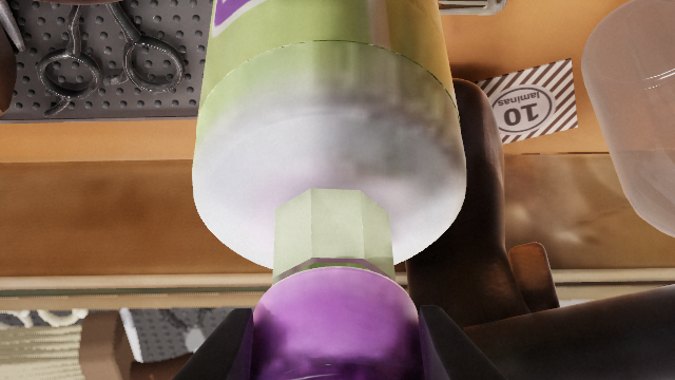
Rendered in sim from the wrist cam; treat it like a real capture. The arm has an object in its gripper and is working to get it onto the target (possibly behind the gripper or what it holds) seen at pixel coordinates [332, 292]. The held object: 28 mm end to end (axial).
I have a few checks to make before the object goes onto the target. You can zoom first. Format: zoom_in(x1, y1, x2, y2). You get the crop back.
zoom_in(170, 100, 450, 380)
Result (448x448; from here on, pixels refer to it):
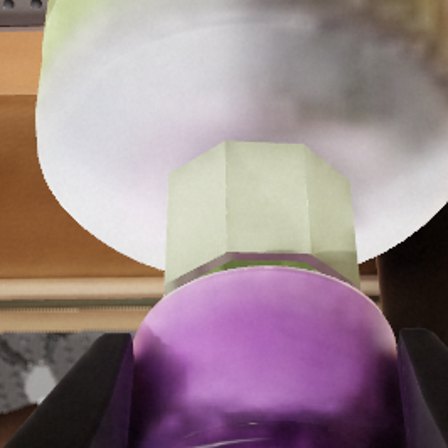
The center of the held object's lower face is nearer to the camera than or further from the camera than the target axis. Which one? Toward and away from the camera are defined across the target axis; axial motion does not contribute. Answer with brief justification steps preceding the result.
Leading end at [263, 349], target at [260, 308]
Gap along the axis ≈ 6.0 mm
Pushed straight on, it lands at [262, 300]
Its miss has a component of 7.8 px nearer to the camera
Scale that way ≈ 5.05 px/mm
Offset = 7.8 / 5.05 = 1.5 mm
Answer: nearer
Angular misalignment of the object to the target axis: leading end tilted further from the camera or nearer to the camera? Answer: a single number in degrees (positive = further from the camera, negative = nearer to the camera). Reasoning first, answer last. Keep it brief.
Leading end at [263, 349]
10 mm back along its center line: [266, 430]
If it were straight, that would be at [266, 437]
The difference has a component of 5.8 px nearer to the camera
At about 4.7 px/mm, that's 5.8 / 4.7 = 1.2 mm
Its tail end leans asin(1.2 / 10) = 7° that way, so its leading end points further from the camera
Answer: 7
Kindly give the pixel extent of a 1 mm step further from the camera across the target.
5.0
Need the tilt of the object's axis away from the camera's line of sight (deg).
52°
